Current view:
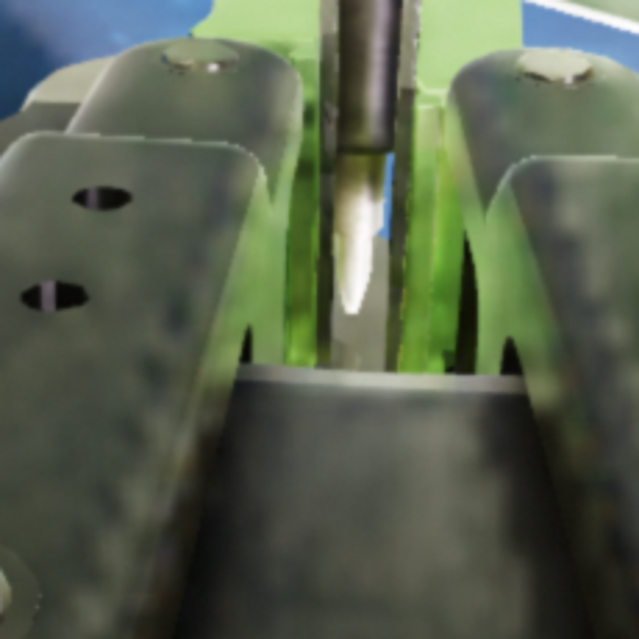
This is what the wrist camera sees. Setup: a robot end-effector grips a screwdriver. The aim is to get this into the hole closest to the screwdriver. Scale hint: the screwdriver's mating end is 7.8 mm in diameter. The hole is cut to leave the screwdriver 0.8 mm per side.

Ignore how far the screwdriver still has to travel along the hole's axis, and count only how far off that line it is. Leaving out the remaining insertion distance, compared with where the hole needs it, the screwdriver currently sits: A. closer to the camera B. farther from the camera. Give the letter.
A
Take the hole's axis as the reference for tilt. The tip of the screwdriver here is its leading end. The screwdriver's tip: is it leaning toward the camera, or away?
toward
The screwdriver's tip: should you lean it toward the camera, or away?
away
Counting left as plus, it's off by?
-4 mm
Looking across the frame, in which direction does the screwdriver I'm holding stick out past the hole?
To the right.
